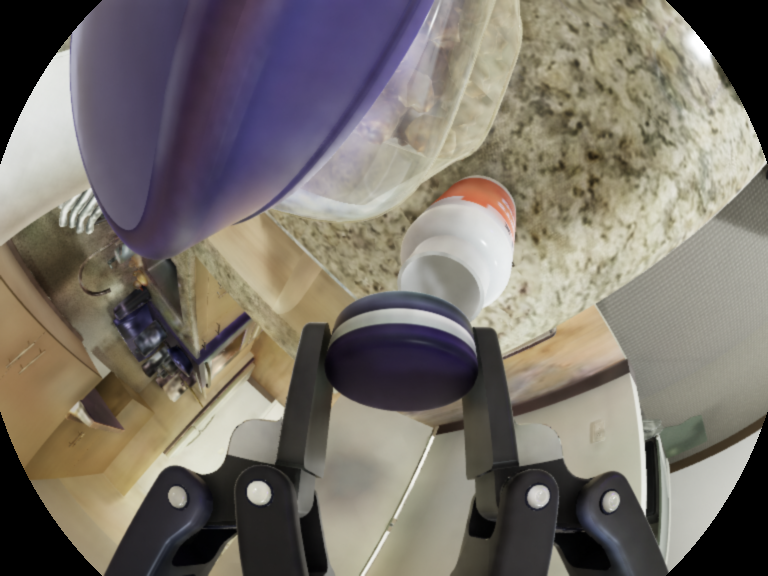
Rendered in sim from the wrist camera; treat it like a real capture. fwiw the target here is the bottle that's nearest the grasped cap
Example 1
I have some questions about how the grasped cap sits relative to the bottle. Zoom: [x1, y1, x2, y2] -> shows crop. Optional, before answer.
[290, 170, 600, 480]
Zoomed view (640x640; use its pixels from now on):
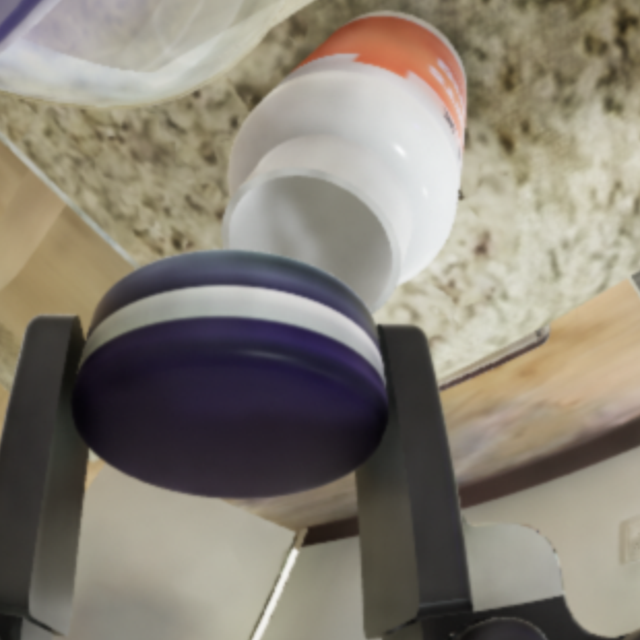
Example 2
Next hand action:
Tilt the grasped cap's back end 22° left, pivoting on its leading end. Shift the grasped cap 2.9 mm right and 2.3 mm to the far side. Then guide it straight on.
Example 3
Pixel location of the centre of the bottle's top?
[307, 253]
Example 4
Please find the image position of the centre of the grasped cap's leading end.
[233, 350]
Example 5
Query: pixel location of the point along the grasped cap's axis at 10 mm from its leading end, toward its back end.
[229, 412]
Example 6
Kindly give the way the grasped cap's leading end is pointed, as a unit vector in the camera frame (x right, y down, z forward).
[0.09, -0.68, 0.72]
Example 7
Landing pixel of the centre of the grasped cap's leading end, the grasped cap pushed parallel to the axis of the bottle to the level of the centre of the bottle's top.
[298, 236]
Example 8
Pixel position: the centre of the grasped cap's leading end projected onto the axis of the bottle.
[246, 369]
